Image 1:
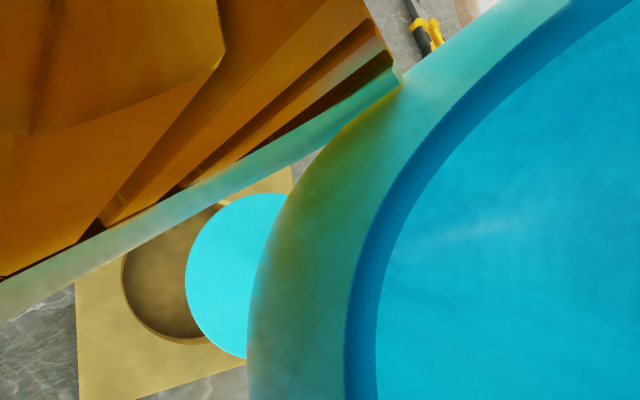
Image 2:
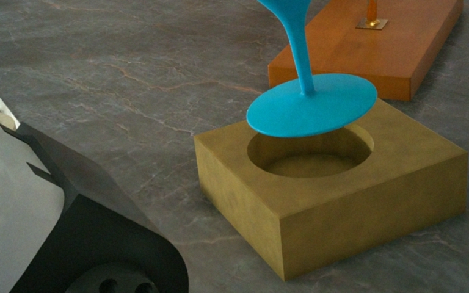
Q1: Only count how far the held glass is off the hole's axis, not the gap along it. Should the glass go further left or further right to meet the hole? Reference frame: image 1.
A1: left
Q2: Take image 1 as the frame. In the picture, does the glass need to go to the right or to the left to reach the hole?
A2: It needs to go to the left.
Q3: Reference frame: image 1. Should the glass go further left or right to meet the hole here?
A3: left
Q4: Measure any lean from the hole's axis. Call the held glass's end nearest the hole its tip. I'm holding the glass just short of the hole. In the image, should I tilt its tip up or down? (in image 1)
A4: Down
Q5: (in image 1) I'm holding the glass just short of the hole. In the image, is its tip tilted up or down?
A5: Up
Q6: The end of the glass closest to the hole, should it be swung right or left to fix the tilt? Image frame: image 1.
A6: It should be swung left.
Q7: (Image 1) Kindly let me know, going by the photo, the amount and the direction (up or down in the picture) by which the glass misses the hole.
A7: Down, 5 mm
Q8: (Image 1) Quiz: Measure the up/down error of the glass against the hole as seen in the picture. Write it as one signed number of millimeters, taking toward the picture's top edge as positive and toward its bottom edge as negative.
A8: -5 mm
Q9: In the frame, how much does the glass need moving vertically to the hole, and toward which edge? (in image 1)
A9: 5 mm, toward the top edge
